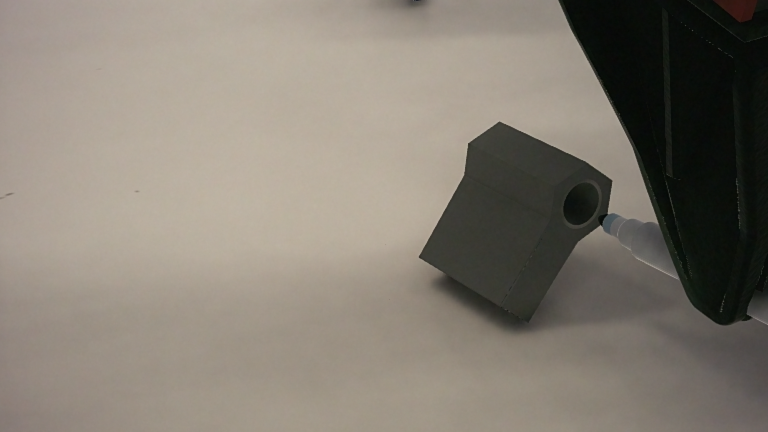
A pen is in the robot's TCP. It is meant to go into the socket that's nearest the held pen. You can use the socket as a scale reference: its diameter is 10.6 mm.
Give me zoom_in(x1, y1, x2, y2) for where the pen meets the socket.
zoom_in(540, 160, 680, 300)
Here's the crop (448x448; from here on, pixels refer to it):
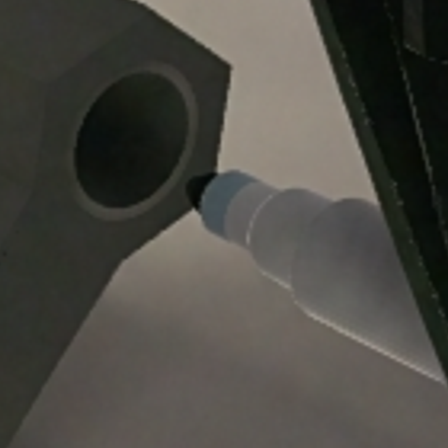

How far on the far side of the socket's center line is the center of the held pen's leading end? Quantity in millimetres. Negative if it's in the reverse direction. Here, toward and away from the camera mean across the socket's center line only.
2.3

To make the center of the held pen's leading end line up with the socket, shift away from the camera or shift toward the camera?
toward

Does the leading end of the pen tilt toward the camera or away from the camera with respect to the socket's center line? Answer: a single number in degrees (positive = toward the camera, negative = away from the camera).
0

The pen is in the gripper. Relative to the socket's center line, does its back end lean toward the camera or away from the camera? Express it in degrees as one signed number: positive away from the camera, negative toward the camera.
0

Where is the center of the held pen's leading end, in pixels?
[192, 185]

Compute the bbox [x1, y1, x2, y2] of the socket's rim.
[74, 71, 188, 209]

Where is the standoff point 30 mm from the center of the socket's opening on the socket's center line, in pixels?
[402, 275]

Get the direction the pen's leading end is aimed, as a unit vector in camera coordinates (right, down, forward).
[-0.55, -0.32, 0.78]

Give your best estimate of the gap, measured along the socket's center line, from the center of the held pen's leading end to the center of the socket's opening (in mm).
5.4 mm

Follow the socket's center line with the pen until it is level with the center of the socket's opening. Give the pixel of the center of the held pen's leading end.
[146, 162]
